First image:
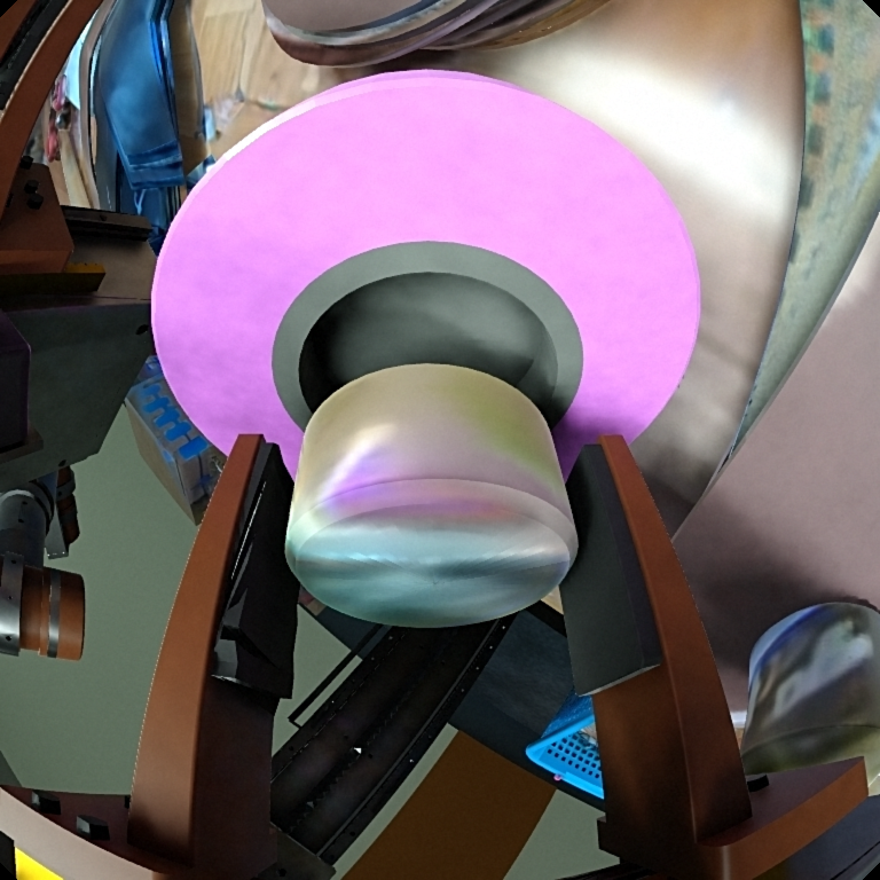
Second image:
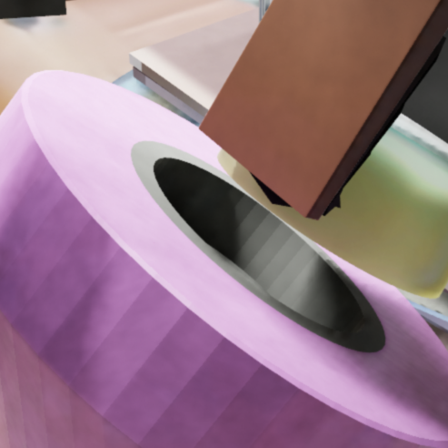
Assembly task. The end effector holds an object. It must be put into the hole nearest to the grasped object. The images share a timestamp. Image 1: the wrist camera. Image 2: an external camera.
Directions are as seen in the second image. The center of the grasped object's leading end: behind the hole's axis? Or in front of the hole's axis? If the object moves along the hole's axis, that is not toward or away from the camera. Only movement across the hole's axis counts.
in front
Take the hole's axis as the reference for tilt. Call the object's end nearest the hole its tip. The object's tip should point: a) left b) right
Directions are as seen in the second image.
a
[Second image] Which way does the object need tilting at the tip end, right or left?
Left
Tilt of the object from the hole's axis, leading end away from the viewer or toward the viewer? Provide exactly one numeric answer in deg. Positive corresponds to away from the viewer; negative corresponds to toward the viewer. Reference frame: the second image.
-2.4
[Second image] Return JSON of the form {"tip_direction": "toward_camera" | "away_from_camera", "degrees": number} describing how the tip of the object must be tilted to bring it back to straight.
{"tip_direction": "away_from_camera", "degrees": 2.4}
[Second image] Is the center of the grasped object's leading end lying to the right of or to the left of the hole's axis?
right
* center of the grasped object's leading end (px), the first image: (428,470)
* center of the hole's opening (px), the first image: (429,390)
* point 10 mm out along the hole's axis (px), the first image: (431,432)
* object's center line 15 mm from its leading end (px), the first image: (430,541)
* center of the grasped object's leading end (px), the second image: (328,222)
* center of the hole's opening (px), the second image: (260,242)
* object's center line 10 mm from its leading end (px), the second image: (357,177)
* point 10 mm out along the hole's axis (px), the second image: (292,202)
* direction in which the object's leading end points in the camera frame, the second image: [-0.52, 0.84, 0.15]
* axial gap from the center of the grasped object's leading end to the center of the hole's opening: 12.3 mm
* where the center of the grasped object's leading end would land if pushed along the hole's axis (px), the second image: (288,272)
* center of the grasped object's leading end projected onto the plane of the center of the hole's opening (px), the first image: (426,419)
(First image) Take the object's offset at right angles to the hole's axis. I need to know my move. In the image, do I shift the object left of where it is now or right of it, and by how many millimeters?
Right of it, 0.8 mm
